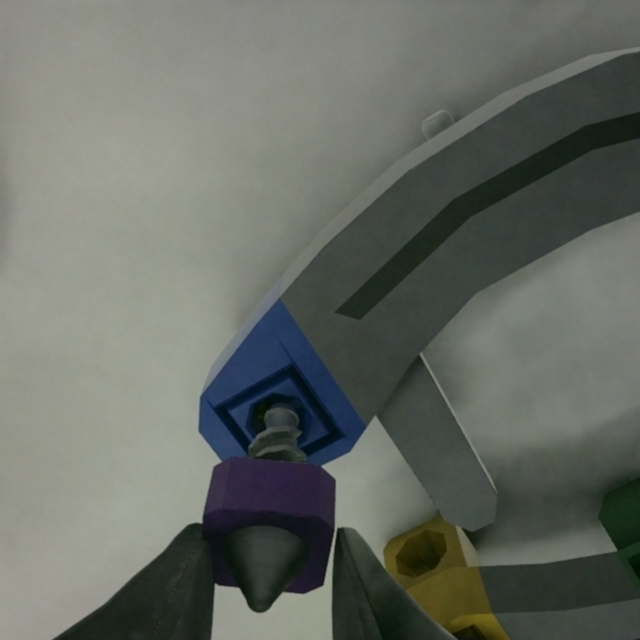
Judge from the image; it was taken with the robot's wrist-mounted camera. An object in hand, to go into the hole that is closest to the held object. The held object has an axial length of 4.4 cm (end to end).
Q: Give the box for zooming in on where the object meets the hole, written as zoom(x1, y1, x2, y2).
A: zoom(160, 350, 370, 560)
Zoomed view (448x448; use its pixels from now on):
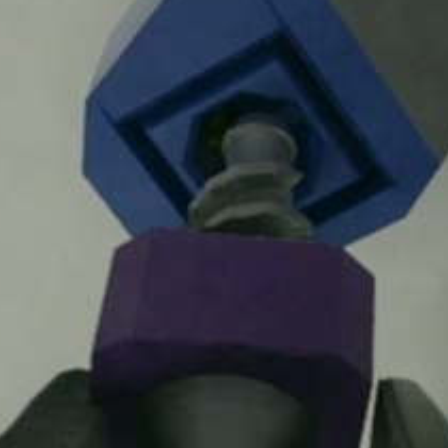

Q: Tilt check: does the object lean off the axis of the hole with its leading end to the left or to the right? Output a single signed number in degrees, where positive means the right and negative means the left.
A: 0

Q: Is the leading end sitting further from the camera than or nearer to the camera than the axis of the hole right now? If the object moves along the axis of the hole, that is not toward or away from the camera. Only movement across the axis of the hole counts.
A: Nearer

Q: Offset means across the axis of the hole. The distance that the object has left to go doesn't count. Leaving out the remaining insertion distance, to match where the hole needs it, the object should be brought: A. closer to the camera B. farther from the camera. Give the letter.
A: B

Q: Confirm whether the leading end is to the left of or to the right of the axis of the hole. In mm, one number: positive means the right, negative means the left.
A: 0.4

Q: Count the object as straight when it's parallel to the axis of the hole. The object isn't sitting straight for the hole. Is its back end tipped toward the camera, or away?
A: Away

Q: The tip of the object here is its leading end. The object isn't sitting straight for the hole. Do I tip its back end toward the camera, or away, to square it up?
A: Toward
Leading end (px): (261, 130)
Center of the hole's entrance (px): (254, 154)
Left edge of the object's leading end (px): (229, 126)
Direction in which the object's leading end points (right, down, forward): [0.04, -0.57, 0.82]
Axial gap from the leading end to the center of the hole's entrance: 1.5 mm
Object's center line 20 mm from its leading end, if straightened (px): (247, 247)
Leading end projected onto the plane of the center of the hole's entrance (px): (262, 123)
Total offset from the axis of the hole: 3.6 mm
